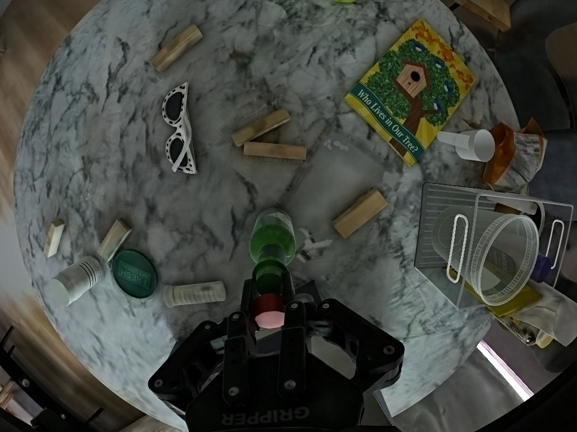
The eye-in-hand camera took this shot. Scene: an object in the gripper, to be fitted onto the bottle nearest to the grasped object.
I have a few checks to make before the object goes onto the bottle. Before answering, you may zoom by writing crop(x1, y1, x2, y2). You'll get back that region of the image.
crop(210, 260, 310, 360)
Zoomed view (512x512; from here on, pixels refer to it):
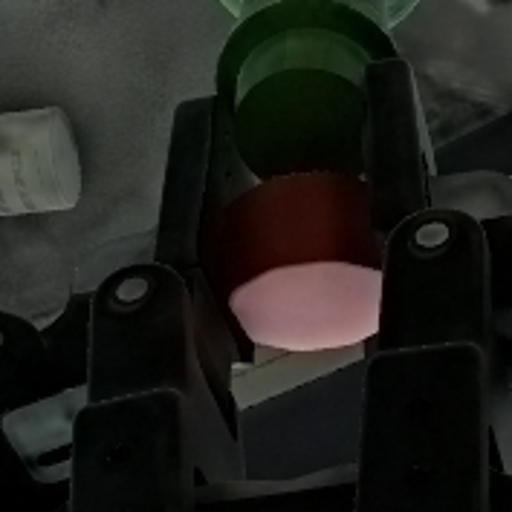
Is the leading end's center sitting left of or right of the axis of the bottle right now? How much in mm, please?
1.1 mm right
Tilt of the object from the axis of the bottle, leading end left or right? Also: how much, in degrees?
7° left
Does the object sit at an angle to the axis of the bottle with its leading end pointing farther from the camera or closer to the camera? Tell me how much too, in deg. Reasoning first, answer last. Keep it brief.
Leading end at (308, 220)
10 mm back along its center line: (313, 281)
If it were straight, that would be at (306, 260)
The difference has a component of 23.7 px farther from the camera
At about 6.16 px/mm, that's 23.7 / 6.16 = 3.8 mm
Its tail end leans asin(3.8 / 10) = 22° that way, so its leading end points closer to the camera
=> 22° closer
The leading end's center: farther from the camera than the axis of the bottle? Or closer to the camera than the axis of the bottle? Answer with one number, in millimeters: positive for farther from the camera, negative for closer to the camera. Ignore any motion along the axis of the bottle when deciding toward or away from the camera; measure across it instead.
10.3
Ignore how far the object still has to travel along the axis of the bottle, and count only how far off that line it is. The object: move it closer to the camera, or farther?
Closer
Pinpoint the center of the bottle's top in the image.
(306, 133)
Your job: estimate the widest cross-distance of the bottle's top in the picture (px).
148
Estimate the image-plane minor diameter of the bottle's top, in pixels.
128
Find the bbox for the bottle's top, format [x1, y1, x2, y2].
[233, 67, 379, 195]
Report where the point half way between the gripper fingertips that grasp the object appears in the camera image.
(305, 125)
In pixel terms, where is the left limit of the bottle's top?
(231, 128)
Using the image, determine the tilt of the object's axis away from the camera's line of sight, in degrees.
55
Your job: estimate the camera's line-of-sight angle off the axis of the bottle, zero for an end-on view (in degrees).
28
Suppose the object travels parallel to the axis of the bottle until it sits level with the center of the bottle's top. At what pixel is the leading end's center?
(309, 196)
